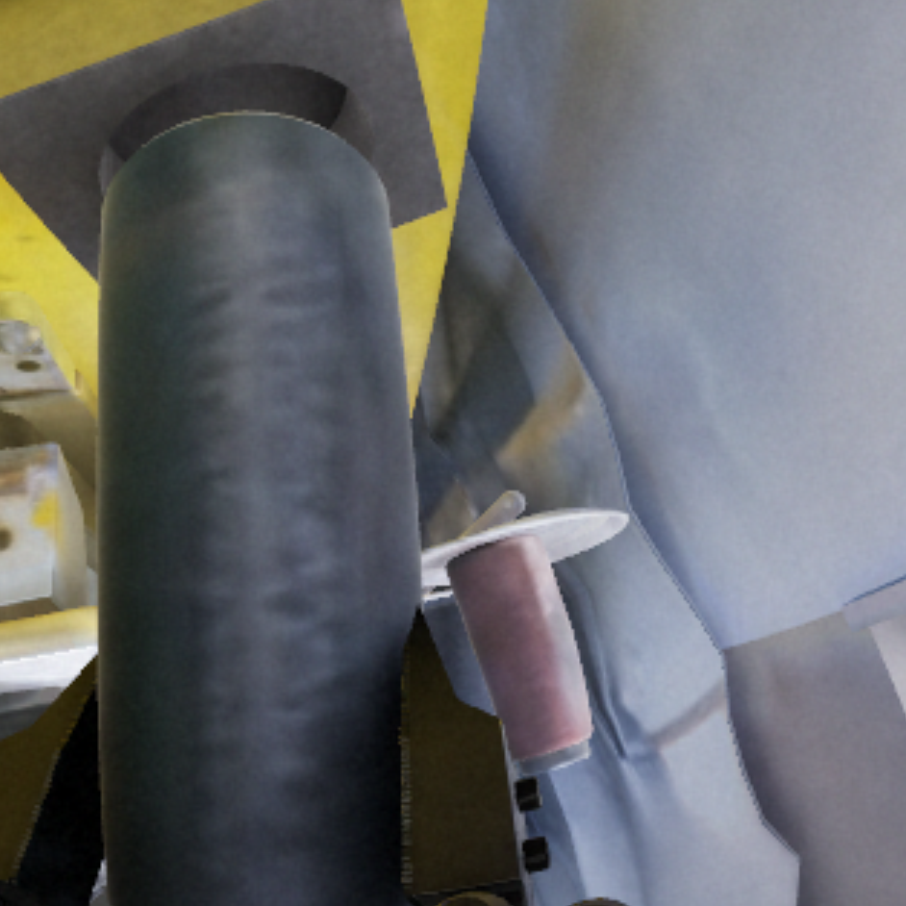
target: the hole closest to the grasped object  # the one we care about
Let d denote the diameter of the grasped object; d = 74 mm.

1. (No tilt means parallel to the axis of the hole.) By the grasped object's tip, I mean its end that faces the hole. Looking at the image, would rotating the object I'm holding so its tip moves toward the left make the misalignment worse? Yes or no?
No
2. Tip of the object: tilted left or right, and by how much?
Right by 8°
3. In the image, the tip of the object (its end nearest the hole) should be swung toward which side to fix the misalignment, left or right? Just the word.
left
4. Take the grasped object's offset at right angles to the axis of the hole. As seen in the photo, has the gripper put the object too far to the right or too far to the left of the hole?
It has put it too far to the left.
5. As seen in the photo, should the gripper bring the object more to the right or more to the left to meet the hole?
It should bring it more to the right.
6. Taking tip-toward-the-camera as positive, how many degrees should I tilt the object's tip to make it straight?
9 degrees
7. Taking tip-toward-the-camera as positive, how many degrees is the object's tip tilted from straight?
-9 degrees
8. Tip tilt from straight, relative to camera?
9° away from the camera.
